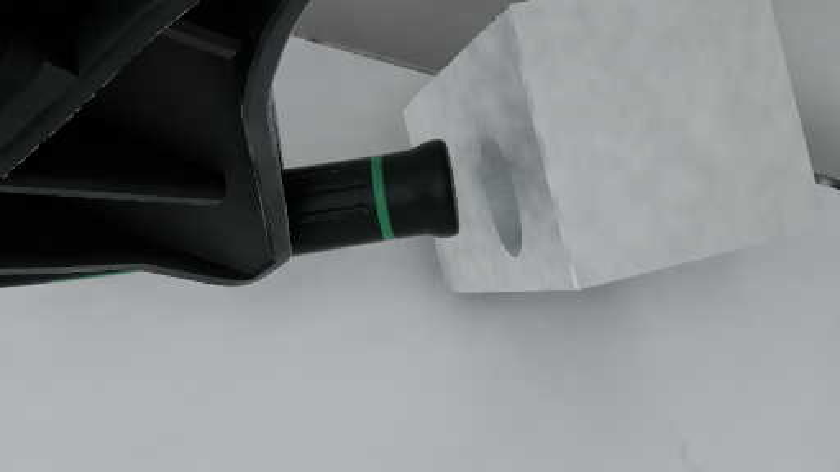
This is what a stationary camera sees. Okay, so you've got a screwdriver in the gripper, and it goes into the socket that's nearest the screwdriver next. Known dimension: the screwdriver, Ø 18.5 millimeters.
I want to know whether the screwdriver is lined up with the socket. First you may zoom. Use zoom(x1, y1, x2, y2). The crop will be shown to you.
zoom(210, 0, 580, 370)
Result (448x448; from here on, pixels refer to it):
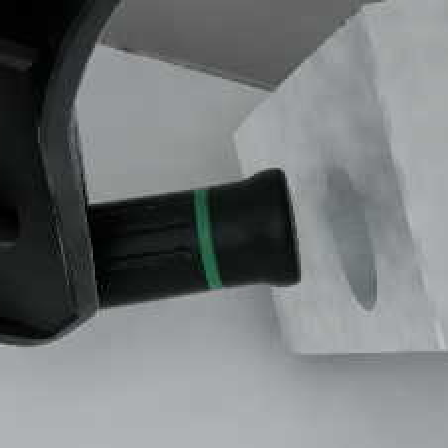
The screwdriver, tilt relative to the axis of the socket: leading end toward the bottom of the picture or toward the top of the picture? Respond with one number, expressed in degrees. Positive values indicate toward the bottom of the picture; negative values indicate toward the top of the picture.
5
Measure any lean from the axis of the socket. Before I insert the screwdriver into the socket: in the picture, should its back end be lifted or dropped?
Dropped
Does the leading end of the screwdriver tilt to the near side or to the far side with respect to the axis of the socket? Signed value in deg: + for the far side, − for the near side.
-13
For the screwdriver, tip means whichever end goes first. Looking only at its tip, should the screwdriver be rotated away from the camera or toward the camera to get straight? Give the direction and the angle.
Away from the camera, 13°
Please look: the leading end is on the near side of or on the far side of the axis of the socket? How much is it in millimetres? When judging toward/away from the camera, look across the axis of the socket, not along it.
10.4 mm to the far side
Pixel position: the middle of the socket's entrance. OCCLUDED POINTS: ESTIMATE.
[351, 237]
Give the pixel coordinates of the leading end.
[296, 225]
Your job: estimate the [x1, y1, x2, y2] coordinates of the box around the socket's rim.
[327, 162, 376, 311]
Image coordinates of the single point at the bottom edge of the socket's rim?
[368, 311]
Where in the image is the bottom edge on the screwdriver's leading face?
[305, 284]
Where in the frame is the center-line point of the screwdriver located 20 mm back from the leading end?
[168, 245]
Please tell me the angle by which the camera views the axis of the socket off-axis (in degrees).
77
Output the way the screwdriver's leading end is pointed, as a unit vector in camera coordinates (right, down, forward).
[0.99, -0.15, -0.07]
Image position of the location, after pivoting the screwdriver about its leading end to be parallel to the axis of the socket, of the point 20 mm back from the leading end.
[170, 255]
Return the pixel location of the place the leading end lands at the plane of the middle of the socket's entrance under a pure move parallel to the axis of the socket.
[330, 217]
